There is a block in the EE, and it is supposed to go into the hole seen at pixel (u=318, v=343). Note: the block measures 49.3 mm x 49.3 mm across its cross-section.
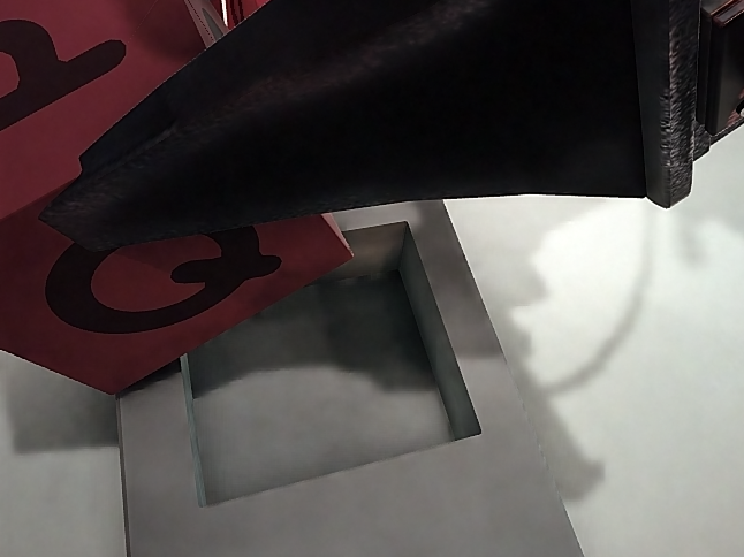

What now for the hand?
Tilt the block's top 22 deg right and 5 deg away from the camera, pivoting on its lower end. Twist it 9 deg clockwise, as seen from its top. Shift the block 20.8 mm right and 23.5 mm towards the camera. Then slide it straight in.

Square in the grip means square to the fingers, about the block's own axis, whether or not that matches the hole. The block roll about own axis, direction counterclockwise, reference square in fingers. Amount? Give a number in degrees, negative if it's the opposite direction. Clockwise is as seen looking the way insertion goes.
-1

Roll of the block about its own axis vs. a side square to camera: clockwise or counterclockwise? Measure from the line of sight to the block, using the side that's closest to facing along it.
clockwise
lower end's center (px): (195, 224)
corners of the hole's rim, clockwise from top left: (167, 260), (407, 220), (482, 433), (198, 508)
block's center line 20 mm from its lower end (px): (136, 171)
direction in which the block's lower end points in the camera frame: [0.21, 0.45, 0.87]
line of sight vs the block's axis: 41 deg
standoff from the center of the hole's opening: 11.1 mm
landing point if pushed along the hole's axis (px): (201, 256)
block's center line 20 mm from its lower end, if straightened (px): (181, 155)
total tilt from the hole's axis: 23 deg
